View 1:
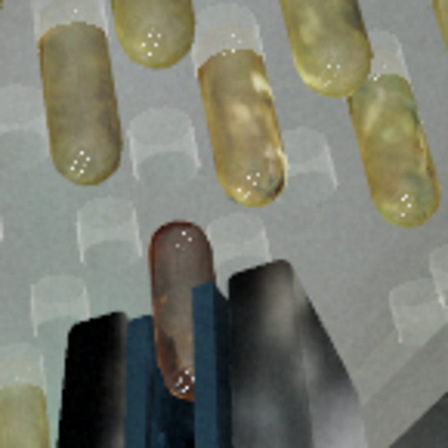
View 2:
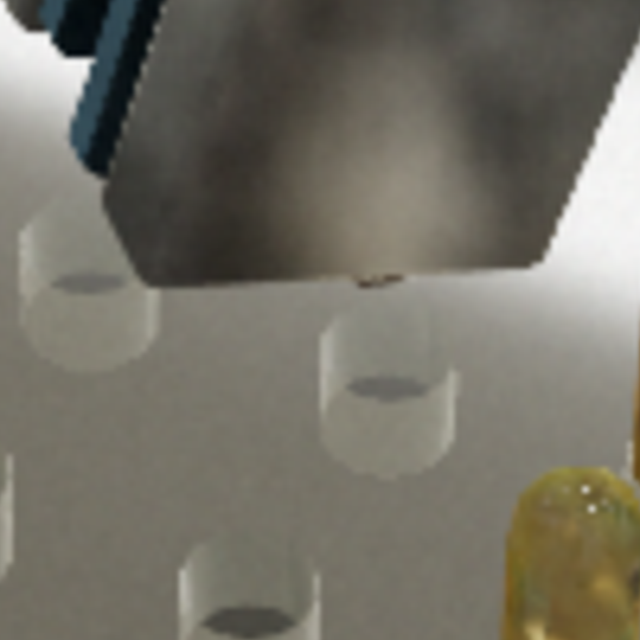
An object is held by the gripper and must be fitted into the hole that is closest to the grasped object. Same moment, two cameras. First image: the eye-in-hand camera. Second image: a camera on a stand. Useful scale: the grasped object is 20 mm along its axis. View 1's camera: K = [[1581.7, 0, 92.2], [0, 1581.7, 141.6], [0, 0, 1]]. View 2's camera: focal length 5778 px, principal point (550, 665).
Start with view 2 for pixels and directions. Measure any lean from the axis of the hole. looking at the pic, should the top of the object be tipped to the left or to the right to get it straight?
left
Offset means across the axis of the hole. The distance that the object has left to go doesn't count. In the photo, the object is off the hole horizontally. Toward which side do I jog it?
The right side
